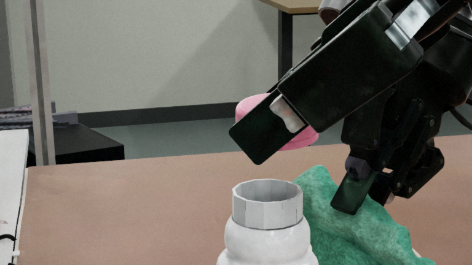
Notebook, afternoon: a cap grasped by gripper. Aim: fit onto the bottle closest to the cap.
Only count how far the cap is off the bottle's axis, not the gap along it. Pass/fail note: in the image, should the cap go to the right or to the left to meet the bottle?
To the left
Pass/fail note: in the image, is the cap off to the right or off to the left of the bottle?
Off to the right
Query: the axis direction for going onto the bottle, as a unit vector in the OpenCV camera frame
[0.01, 0.96, 0.28]
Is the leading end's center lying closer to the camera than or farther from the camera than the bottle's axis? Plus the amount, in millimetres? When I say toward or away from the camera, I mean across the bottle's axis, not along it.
farther, 8.2 mm
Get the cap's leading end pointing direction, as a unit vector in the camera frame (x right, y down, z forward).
[0.03, 0.94, 0.35]
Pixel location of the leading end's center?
(277, 135)
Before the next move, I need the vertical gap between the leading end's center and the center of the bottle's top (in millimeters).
25.4 mm
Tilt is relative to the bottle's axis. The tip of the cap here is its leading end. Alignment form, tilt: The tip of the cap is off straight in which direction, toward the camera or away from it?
The tip is off straight by 4.4° away from the camera.
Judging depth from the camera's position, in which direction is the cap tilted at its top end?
Toward the camera's position
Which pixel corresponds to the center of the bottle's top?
(267, 190)
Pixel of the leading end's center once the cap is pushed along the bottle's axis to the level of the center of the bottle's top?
(277, 184)
